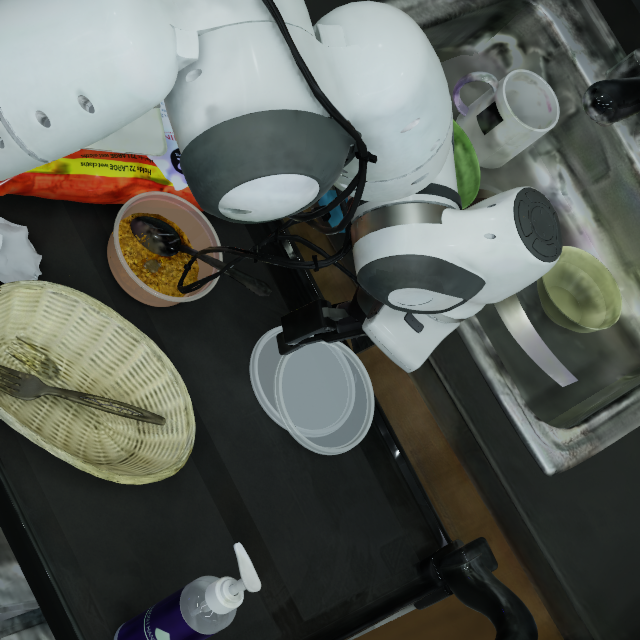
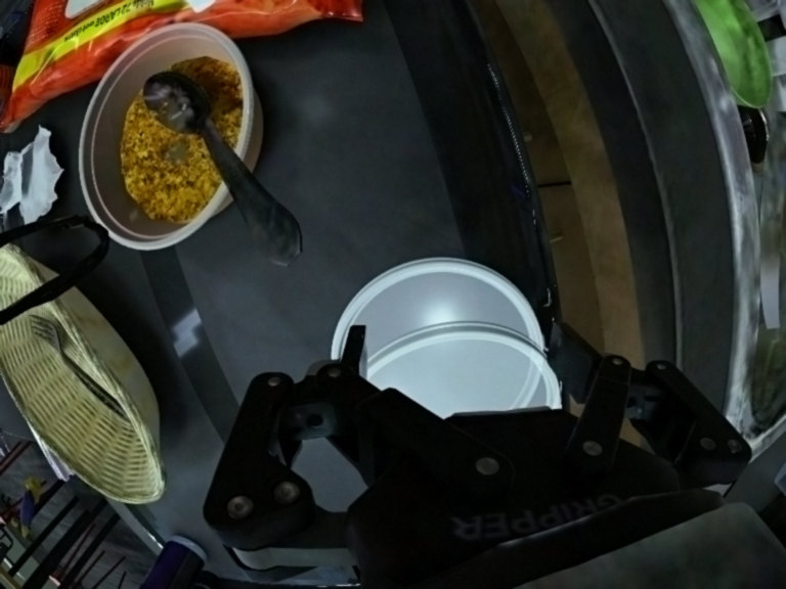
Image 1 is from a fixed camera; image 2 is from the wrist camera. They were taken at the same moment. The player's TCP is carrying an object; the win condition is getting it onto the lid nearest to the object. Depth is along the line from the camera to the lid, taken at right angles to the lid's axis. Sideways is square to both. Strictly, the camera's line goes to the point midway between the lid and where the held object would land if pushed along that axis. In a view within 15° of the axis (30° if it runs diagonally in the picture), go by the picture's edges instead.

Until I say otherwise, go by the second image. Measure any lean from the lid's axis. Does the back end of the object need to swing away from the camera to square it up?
No

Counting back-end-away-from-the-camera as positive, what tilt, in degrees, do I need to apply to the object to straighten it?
-10 degrees

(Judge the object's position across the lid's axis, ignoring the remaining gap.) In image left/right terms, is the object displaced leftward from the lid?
No

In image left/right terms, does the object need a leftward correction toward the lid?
Yes

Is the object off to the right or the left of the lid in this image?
The right

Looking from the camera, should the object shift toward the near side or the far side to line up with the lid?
Near side

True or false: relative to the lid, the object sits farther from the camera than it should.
True

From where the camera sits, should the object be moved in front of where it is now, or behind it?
in front
